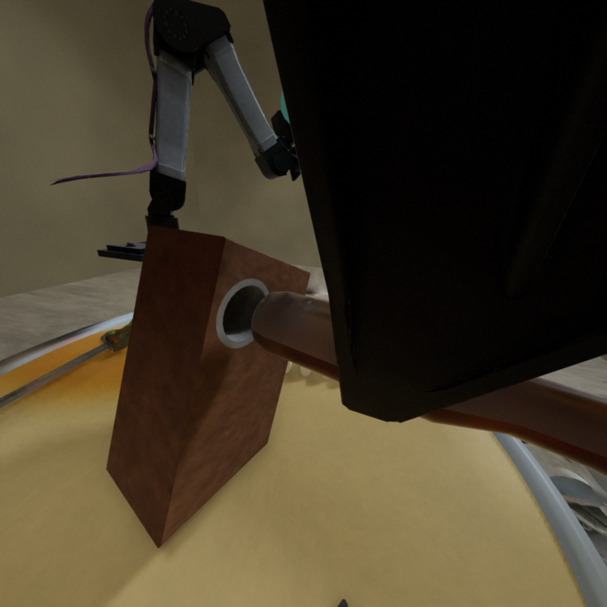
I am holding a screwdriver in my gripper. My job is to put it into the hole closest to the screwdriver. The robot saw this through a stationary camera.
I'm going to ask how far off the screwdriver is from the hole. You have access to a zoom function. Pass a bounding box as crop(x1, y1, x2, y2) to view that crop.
crop(180, 250, 350, 420)
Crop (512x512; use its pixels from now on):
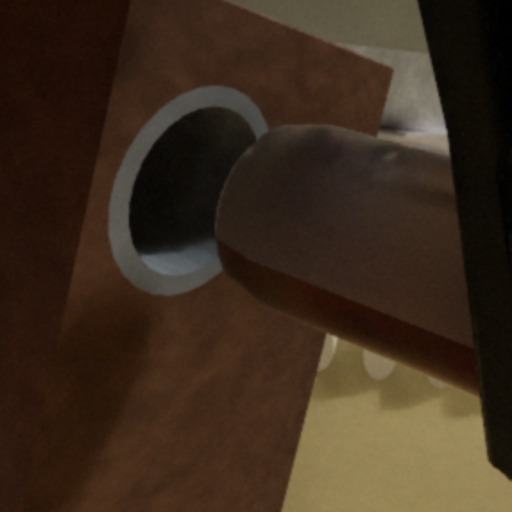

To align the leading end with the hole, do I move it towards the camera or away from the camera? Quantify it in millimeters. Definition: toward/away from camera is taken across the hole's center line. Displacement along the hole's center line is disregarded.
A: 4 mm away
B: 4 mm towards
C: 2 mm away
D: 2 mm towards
C

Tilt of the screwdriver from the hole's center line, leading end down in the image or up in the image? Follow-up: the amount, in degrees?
Down, 1.2°

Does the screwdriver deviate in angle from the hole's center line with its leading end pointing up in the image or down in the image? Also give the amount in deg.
Down, 1.2°

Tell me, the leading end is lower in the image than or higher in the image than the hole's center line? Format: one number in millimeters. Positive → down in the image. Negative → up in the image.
-1

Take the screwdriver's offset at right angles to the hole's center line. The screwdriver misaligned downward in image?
No

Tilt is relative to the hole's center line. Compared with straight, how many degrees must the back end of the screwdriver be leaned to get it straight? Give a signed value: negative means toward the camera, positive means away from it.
-2.9°

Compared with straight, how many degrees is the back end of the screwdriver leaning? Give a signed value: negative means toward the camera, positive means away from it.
+2.9°

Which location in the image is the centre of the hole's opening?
[202, 192]

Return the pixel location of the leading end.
[260, 200]

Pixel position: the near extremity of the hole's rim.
[139, 168]

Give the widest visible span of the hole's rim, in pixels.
178 px

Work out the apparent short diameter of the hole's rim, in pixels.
118 px

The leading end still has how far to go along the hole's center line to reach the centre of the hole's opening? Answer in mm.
10 mm

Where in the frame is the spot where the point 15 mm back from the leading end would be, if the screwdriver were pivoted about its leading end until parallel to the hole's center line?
[374, 243]

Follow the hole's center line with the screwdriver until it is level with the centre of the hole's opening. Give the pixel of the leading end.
[198, 177]
